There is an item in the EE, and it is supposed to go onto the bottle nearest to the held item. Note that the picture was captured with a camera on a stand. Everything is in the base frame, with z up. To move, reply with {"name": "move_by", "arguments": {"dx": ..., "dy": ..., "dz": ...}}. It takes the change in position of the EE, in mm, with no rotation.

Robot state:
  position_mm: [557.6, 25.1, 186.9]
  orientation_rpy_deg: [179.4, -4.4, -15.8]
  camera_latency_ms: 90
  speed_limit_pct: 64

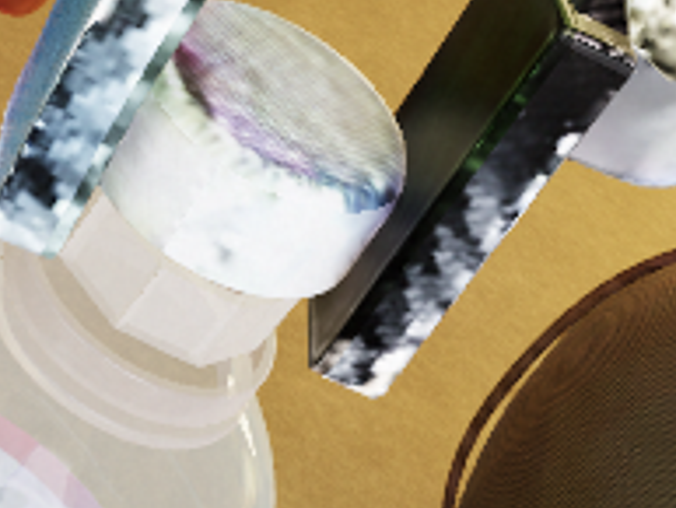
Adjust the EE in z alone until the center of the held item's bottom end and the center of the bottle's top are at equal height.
{"name": "move_by", "arguments": {"dx": 0.0, "dy": 0.0, "dz": -1.7}}
